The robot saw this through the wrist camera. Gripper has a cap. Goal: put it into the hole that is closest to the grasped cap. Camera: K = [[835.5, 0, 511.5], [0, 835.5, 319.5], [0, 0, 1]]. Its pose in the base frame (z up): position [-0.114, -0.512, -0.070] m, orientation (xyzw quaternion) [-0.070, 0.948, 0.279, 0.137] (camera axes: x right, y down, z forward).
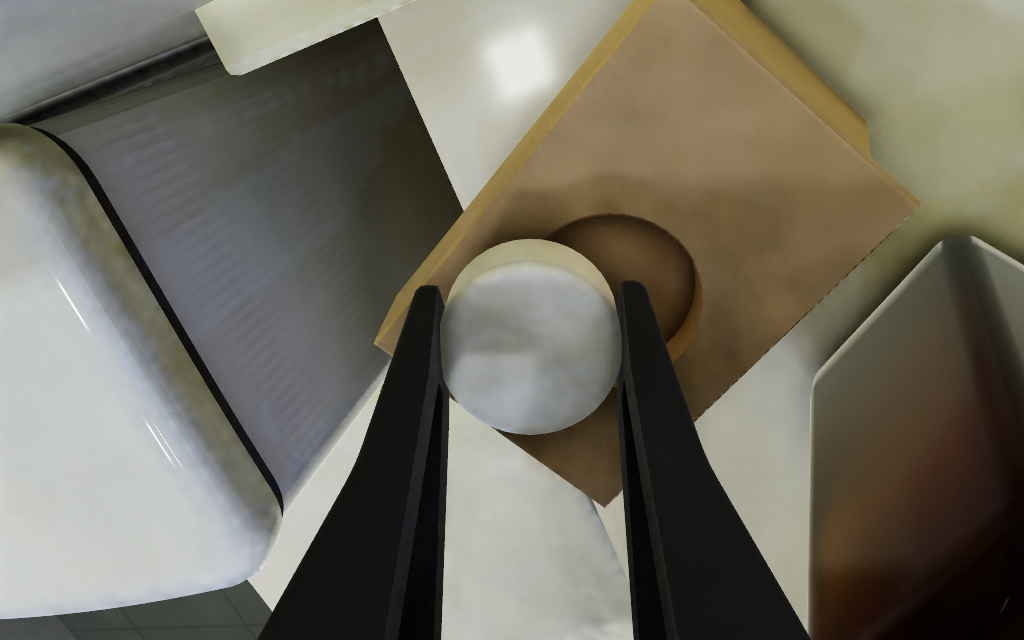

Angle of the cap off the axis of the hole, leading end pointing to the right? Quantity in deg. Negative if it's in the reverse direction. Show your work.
Leading end at [530, 323]
10 mm back along its center line: [529, 342]
If it were straight, that would be at [528, 346]
The difference has a component of 1.2 px to the right
At about 6.02 px/mm, that's 1.2 / 6.02 = 0.2 mm
Its rear end leans asin(0.2 / 10) = 1° that way, so its leading end points to the left
=> -1
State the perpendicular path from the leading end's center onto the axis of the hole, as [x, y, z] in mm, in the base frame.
[-13.3, -2.1, -3.7]
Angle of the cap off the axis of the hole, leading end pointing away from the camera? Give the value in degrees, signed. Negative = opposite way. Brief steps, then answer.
If it were straight, the cap would be seen about 23° from end-on
It's seen about 19° from end-on
Its rear end leans 23 - 19 = 4° nearer to the camera, so its leading end points further from the camera
=> 4
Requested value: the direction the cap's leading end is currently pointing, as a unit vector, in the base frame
[0.24, 0.26, -0.94]
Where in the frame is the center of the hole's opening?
[607, 304]
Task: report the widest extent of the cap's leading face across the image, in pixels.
172
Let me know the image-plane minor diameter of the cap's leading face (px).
162
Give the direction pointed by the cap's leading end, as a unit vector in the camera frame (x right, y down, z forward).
[0.04, -0.31, 0.95]
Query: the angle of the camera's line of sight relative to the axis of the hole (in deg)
22
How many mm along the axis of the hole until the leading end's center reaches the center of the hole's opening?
6.4 mm
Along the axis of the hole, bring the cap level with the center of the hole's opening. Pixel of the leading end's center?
[531, 309]
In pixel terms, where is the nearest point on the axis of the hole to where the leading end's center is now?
[609, 318]
